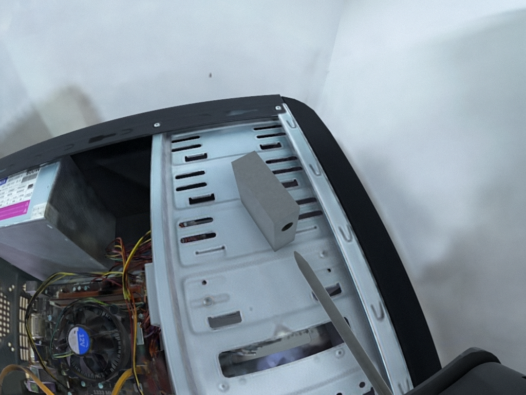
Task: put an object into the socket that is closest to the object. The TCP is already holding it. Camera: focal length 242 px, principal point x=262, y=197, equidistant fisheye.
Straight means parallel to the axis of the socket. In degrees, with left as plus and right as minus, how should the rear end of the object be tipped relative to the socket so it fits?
-3°

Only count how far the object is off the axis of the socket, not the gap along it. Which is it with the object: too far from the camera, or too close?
Too close to the camera, 5 mm.

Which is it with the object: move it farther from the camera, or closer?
Move it farther from the camera, 5 mm.

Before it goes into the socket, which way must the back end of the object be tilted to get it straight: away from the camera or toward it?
The back end must be tilted 10° away from the camera.

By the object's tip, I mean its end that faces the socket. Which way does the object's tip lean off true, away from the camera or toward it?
Away

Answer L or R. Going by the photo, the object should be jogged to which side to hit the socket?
R
